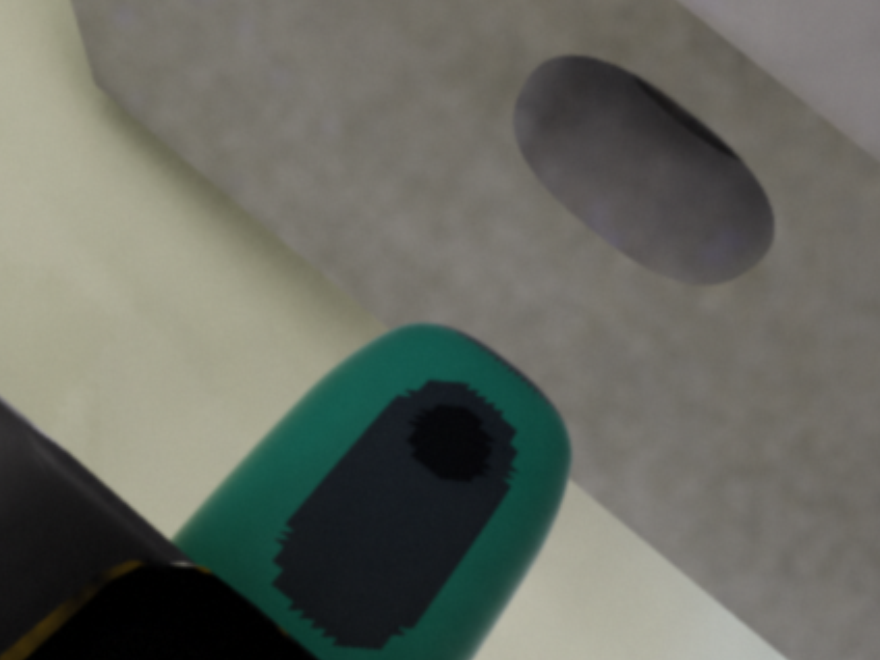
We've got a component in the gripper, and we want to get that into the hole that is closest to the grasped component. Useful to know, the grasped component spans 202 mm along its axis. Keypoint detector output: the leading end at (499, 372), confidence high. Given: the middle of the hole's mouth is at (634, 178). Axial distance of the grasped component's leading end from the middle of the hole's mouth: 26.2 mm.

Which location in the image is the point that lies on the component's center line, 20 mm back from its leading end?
(382, 522)
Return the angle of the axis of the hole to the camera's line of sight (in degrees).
57
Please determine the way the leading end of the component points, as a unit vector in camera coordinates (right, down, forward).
[0.61, -0.74, 0.27]
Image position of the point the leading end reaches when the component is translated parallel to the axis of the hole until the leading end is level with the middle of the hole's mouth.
(641, 199)
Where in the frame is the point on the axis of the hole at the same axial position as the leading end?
(489, 354)
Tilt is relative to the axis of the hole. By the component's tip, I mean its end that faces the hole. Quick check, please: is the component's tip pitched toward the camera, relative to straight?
No
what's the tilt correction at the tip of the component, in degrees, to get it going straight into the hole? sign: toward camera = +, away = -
+2°
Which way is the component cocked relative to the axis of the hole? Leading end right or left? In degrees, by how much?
1° left
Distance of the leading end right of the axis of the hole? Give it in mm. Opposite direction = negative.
2.0
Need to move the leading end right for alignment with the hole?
No
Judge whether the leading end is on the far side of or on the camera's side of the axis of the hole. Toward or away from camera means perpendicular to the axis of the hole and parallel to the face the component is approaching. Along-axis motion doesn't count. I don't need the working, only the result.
Far side
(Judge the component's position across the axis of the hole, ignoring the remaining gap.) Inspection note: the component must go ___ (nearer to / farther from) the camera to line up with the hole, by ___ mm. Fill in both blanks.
Nearer to, 2.3 mm
